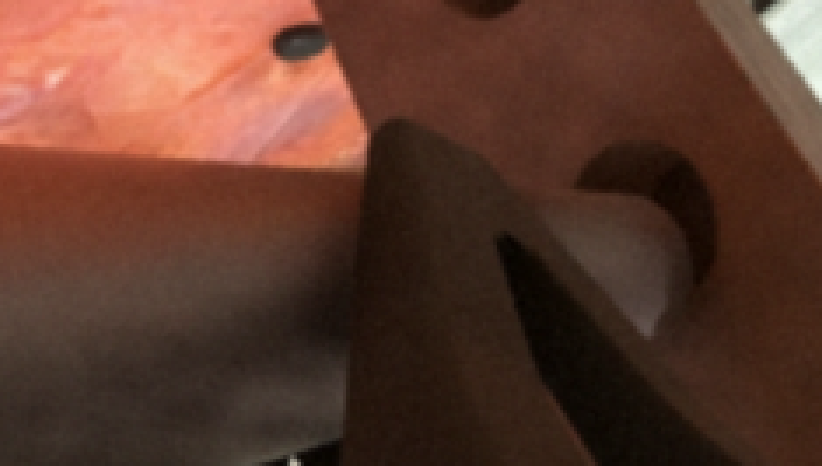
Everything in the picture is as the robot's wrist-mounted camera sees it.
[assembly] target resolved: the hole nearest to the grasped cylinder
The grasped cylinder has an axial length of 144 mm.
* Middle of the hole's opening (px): x=638, y=224
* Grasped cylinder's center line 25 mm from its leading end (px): x=558, y=273
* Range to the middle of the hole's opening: 15.2 cm
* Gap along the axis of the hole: 4.1 mm
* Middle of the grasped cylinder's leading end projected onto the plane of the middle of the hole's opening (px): x=636, y=264
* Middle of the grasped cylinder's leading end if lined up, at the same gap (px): x=628, y=224
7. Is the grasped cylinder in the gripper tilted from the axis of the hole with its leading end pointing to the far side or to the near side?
Far side
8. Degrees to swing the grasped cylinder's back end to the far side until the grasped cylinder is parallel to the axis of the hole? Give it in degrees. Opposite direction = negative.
+3
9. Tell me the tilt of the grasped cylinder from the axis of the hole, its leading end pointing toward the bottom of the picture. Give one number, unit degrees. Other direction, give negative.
+1
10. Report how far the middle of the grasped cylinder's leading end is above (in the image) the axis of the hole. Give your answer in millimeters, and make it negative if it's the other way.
-6.4
